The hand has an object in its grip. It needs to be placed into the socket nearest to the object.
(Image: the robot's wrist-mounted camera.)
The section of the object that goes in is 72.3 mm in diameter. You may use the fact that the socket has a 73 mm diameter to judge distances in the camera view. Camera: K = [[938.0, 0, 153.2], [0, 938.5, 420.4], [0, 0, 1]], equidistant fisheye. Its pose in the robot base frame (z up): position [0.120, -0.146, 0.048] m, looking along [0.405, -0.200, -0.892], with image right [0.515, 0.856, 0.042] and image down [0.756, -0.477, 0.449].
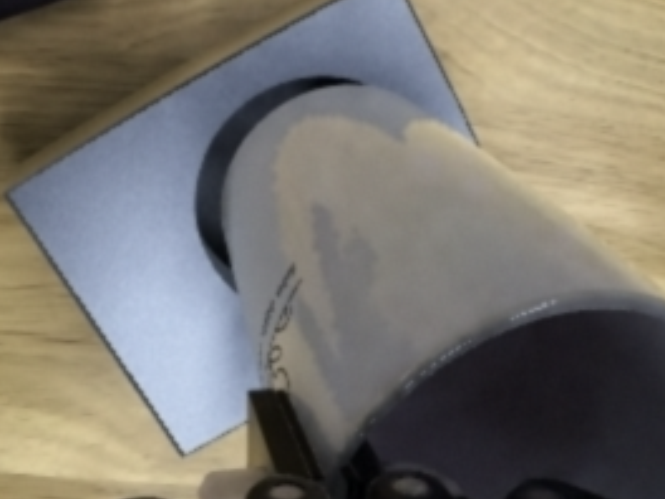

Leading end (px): (339, 198)
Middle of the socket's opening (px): (321, 202)
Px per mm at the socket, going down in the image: 3.4
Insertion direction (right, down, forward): [-0.04, -0.45, 0.89]
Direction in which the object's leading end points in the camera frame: [-0.12, -0.60, 0.79]
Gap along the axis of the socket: 6.9 mm
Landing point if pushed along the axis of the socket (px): (334, 192)
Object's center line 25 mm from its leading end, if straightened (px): (361, 221)
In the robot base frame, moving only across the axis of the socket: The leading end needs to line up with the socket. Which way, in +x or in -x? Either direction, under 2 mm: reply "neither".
neither
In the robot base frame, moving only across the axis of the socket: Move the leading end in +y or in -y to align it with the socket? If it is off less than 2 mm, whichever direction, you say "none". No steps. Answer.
-y
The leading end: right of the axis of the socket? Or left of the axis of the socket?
Right
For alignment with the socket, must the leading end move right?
No
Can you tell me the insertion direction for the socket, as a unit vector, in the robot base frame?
[0.00, 0.00, -1.00]
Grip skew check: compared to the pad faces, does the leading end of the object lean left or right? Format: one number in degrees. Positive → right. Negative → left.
-4
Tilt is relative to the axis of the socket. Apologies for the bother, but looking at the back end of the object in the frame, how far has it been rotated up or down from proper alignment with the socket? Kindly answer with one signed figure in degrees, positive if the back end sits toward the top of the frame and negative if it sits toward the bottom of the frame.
-11°
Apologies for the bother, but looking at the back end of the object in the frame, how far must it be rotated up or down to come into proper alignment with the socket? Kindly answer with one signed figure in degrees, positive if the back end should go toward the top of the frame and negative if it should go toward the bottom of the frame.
+11°
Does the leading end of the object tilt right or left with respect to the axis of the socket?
Left
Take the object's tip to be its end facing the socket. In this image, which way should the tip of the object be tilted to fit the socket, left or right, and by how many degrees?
Right, 4 degrees
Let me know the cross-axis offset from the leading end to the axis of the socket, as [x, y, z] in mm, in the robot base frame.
[0.6, -4.5, 0.0]
